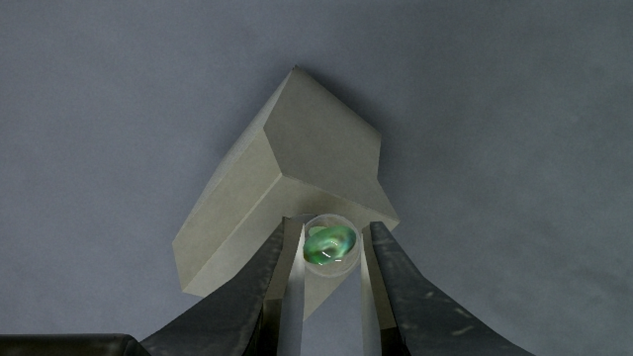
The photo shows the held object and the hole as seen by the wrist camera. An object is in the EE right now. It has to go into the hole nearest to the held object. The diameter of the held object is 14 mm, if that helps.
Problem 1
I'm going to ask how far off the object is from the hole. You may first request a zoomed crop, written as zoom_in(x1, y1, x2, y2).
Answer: zoom_in(240, 100, 440, 300)
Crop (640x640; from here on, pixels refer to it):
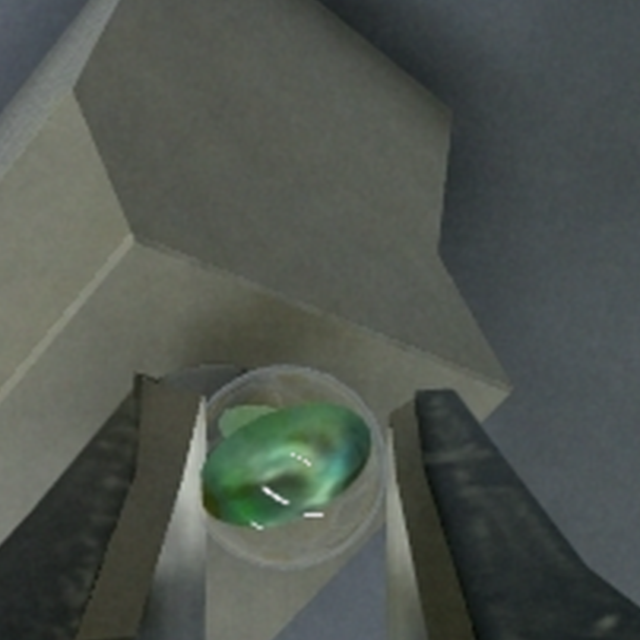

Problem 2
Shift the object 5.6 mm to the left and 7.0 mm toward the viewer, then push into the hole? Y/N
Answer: No. That move goes the wrong way. Swing the object's back end 4° toward the viewer, pivoting on its leading end. Shift the object 5.6 mm to the left and 7.0 mm away from the viewer. Then guide it straight in.
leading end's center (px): [253, 393]
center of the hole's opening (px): [189, 437]
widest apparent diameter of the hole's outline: 198 px
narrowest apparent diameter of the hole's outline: 129 px
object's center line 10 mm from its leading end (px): [300, 499]
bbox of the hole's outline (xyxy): [93, 364, 282, 506]
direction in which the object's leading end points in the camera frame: [-0.32, -0.69, 0.66]
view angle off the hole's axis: 49°
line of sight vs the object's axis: 53°
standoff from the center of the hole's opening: 4.6 mm
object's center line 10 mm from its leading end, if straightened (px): [298, 494]
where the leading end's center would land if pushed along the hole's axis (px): [234, 349]
